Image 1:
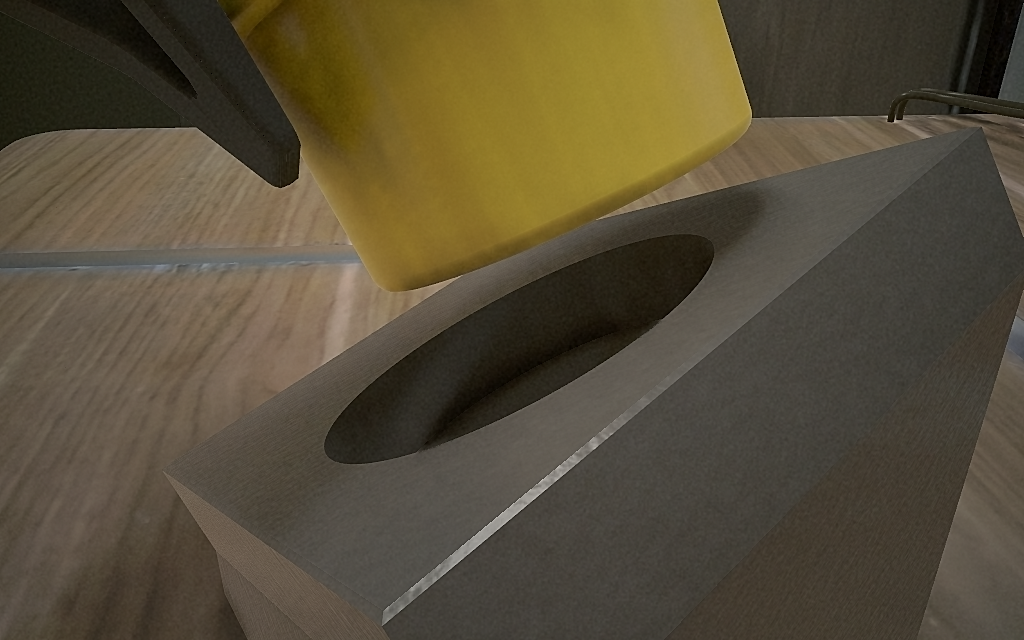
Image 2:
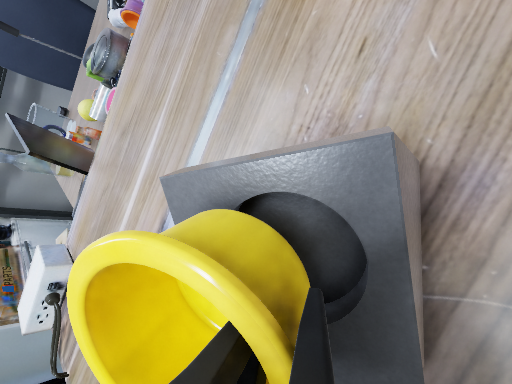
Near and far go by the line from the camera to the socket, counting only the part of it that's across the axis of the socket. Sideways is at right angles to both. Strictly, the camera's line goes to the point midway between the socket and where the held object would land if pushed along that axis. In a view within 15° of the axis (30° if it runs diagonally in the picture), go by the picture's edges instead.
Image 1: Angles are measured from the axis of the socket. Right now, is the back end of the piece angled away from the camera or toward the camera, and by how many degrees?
Away from the camera, 2 degrees

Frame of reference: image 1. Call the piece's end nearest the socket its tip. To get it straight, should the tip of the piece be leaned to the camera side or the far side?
Lean it 2° to the far side.

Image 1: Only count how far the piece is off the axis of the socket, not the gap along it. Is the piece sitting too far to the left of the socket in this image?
No

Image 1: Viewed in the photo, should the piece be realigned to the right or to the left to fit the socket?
Left

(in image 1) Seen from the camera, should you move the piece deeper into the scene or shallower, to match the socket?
Shallower

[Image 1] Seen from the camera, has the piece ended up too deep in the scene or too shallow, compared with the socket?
Too deep

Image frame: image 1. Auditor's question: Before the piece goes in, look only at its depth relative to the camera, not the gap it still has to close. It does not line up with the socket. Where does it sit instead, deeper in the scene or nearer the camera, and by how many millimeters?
Deeper in the scene, 8.0 mm

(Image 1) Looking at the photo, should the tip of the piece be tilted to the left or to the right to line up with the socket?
To the right.
